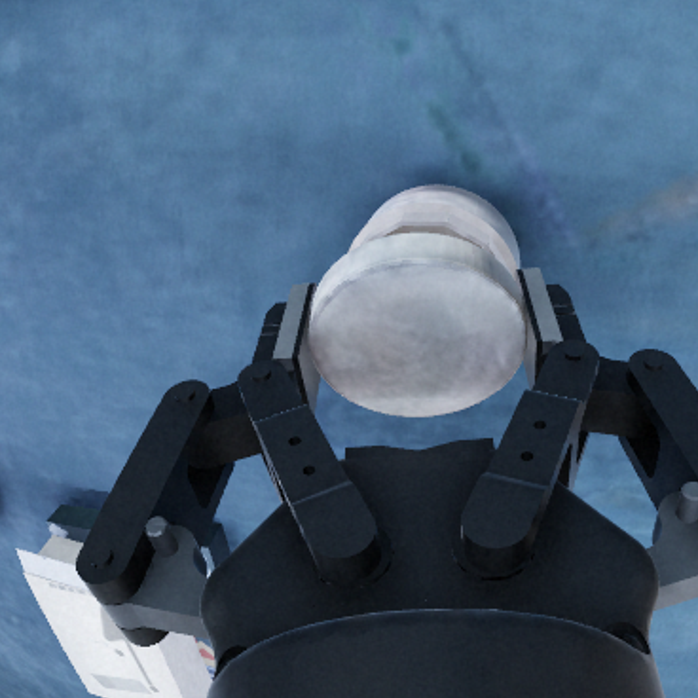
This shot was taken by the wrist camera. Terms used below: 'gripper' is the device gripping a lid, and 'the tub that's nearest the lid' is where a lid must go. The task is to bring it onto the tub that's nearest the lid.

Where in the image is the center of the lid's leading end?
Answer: [417, 316]
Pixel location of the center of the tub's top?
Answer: [425, 303]
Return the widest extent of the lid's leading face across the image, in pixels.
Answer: 210 px
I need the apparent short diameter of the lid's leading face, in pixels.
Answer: 156 px
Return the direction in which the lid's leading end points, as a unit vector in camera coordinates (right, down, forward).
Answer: [-0.10, -0.66, 0.75]
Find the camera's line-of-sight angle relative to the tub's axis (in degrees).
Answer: 24°
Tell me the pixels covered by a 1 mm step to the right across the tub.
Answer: 3.4
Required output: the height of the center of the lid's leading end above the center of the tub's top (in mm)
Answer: 15.2 mm
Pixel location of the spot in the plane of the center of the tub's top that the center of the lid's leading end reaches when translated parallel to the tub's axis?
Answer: [424, 295]
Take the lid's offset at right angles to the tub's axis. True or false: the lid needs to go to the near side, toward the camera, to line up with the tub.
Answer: False
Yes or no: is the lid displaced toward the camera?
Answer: Yes
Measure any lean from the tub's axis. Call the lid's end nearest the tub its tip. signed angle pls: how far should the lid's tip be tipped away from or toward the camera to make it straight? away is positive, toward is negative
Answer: +15°
